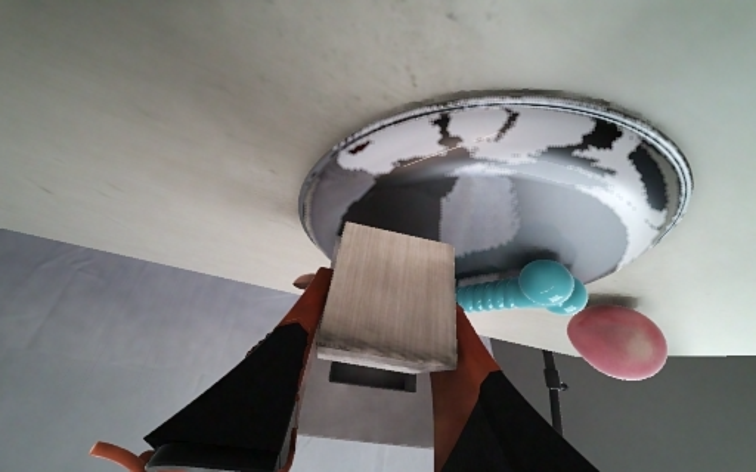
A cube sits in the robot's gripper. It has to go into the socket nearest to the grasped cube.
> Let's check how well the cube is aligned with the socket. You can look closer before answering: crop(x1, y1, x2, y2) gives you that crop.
crop(270, 210, 470, 410)
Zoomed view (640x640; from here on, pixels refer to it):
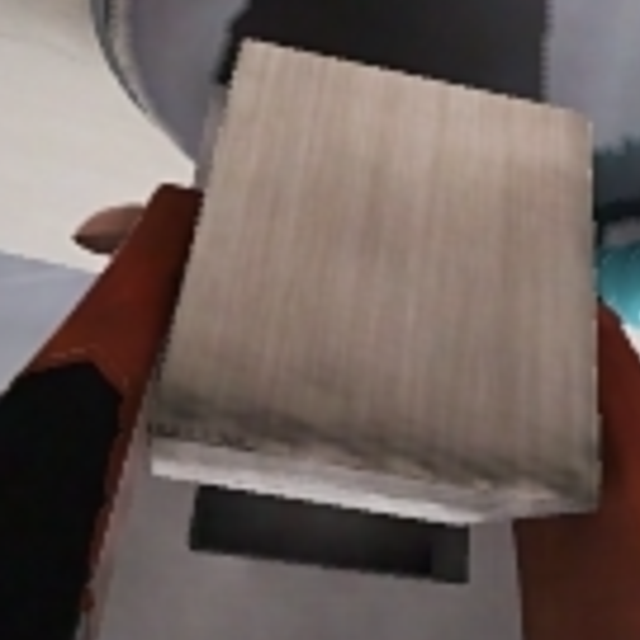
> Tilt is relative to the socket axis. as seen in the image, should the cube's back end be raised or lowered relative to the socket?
it should be lowered.
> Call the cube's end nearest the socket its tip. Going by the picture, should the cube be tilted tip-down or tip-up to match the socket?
tip-up
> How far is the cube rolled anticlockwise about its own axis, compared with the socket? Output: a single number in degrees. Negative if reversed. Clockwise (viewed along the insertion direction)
-1.5
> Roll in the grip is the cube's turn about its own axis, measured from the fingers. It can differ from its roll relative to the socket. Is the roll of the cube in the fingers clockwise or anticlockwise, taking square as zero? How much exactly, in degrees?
0.9 deg clockwise
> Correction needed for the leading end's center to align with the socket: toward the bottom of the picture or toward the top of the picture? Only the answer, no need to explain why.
Down
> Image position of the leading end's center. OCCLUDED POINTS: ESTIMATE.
(330, 339)
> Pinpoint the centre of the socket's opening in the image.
(346, 414)
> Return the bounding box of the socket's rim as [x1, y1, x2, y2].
[185, 263, 478, 585]
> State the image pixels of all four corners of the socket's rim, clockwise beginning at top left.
(238, 263), (478, 302), (467, 585), (185, 550)
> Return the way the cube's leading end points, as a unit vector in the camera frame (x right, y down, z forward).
[-0.19, 0.49, 0.85]
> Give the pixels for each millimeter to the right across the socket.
5.1
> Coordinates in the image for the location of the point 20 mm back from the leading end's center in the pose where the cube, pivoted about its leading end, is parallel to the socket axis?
(352, 315)
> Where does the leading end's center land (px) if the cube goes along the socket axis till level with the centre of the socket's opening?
(308, 364)
